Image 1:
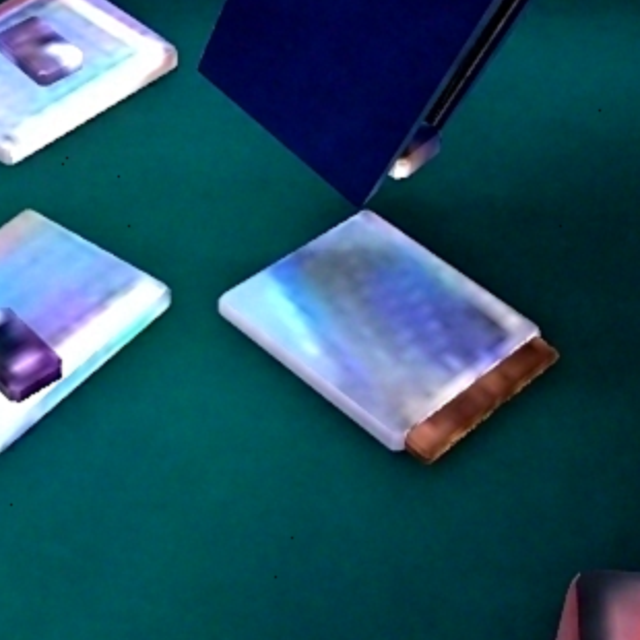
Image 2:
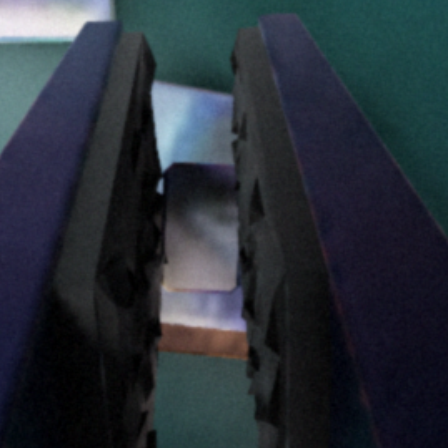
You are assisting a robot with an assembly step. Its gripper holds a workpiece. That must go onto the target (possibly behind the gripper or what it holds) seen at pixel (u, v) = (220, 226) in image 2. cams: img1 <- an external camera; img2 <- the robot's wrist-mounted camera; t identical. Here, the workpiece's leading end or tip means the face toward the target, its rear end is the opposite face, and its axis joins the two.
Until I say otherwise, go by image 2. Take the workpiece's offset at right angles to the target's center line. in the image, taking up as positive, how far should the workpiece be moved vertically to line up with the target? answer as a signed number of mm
-3.0 mm

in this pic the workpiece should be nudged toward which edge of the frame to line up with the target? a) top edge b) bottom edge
b

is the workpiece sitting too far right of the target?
no
